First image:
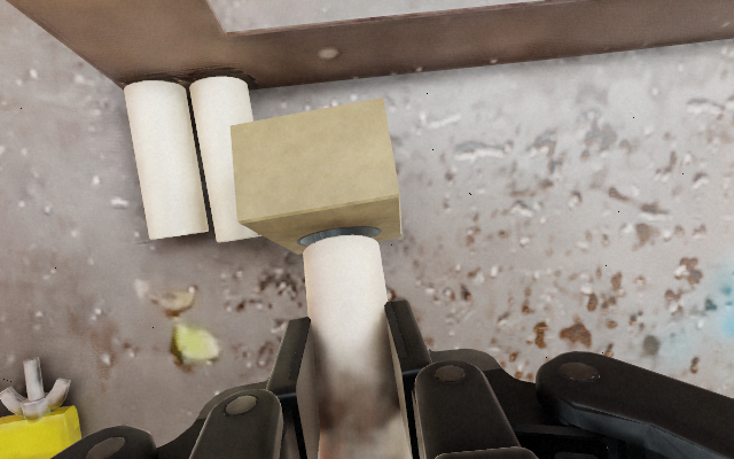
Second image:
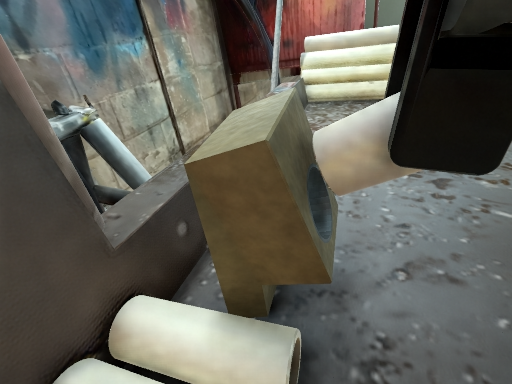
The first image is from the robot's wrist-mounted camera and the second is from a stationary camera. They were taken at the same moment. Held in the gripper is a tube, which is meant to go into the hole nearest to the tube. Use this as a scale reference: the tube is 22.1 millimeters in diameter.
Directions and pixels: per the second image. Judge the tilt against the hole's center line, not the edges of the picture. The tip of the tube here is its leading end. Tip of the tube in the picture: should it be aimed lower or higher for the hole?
higher
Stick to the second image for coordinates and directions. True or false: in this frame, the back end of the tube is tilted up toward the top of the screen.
True
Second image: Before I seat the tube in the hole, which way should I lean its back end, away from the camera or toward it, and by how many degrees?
Away from the camera, by 5 degrees.
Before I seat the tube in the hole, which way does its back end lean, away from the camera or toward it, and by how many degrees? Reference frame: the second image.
Toward the camera, by 5 degrees.
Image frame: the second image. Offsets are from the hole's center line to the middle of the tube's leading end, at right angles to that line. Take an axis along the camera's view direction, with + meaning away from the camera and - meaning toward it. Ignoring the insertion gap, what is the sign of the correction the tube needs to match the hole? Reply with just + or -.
+
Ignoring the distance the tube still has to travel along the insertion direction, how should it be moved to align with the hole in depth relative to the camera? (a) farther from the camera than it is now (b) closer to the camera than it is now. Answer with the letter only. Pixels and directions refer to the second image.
a
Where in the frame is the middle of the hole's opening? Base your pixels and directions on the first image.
(339, 237)
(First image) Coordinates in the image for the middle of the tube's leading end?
(341, 248)
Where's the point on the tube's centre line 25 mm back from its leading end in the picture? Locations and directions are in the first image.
(351, 336)
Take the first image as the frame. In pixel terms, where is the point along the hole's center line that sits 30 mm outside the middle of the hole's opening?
(352, 330)
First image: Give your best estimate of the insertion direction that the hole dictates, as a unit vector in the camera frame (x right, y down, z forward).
[-0.14, -0.97, 0.22]
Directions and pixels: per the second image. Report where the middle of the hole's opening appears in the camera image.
(320, 202)
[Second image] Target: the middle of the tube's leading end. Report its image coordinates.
(328, 163)
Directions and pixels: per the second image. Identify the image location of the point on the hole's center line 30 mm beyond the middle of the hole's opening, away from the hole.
(418, 186)
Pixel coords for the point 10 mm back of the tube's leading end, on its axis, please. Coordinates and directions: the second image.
(358, 151)
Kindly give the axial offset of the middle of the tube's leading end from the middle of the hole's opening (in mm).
6.3
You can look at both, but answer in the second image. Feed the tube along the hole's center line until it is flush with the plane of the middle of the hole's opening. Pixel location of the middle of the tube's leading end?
(309, 168)
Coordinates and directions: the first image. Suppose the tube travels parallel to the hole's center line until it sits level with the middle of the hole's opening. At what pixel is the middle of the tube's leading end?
(338, 228)
